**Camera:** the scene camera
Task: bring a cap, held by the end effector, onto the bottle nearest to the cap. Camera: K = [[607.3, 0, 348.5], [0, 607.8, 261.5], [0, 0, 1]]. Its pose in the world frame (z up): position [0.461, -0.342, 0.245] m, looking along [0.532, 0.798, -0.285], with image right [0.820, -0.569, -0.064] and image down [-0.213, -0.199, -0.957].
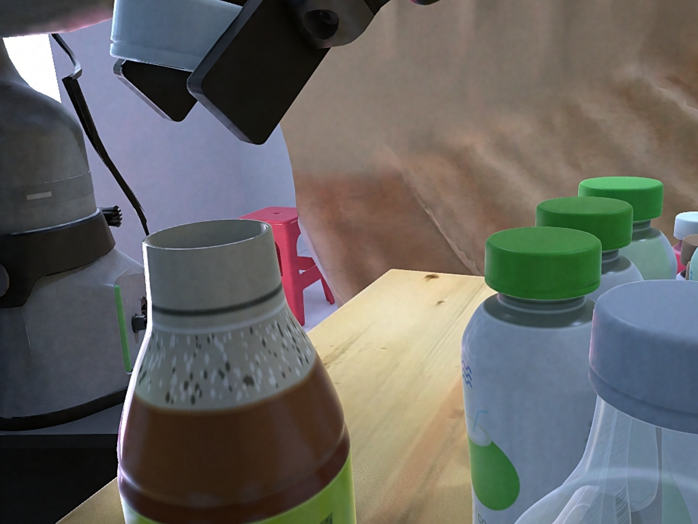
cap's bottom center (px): (191, 71)
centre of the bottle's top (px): (208, 233)
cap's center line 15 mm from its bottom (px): (198, 8)
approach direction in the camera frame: [0.06, 0.96, 0.28]
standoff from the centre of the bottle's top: 39 mm
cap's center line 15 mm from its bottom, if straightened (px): (183, 7)
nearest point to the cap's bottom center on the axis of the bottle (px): (186, 69)
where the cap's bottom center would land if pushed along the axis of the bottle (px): (211, 222)
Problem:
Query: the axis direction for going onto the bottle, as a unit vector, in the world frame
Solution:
[0.00, 0.00, -1.00]
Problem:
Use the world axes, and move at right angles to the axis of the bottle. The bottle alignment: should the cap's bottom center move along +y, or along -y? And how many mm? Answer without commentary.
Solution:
-y, 12 mm
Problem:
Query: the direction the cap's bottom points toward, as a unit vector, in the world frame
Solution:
[-0.21, 0.10, -0.97]
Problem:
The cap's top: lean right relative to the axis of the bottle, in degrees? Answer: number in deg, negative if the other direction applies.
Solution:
+14
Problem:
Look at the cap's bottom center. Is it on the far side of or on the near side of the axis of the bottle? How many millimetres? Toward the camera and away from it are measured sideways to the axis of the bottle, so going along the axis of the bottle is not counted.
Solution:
far side, 13 mm
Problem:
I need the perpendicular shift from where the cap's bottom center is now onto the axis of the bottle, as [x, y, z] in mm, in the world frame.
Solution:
[-5.8, -11.9, 0.0]
